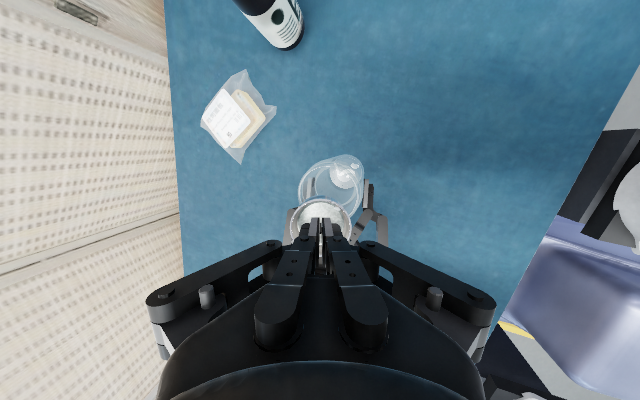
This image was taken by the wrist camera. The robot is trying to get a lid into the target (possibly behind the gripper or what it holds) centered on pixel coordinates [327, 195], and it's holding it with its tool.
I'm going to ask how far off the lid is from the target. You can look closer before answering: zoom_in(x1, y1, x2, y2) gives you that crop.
zoom_in(230, 130, 410, 310)
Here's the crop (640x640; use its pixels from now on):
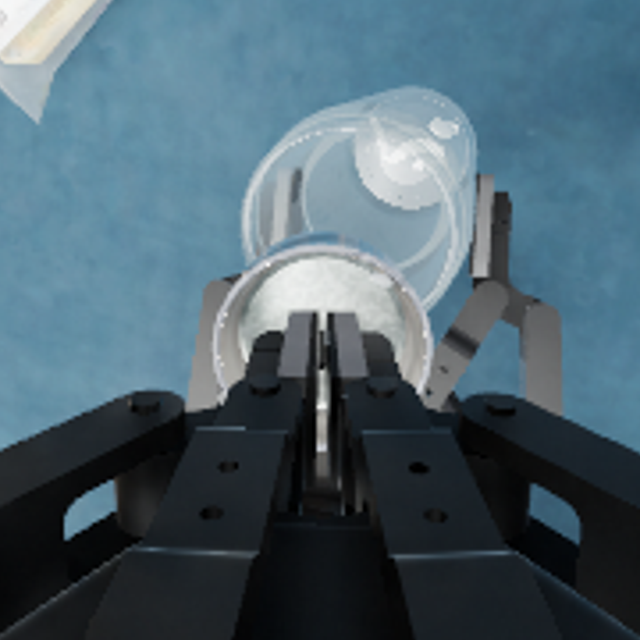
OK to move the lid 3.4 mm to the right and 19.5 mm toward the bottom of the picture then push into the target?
No. That move goes the wrong way. Tilt the lid's tail end 12° to the left, pivoting on its leading end. Shift the lid 3.4 mm to the right and 19.5 mm toward the top of the picture. Then slide it straight in.
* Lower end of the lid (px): (322, 319)
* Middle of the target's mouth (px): (346, 233)
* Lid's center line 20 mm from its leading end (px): (322, 349)
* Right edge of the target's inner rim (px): (447, 239)
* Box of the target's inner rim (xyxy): [252, 133, 448, 326]
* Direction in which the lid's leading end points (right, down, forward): [0.01, -0.25, 0.97]
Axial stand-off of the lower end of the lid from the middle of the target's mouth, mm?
Hard to tell from this far: probably 12 to 33 mm. A closer look would settle it.
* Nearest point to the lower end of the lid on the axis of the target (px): (336, 248)
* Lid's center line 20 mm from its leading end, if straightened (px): (304, 349)
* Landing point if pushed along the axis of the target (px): (334, 300)
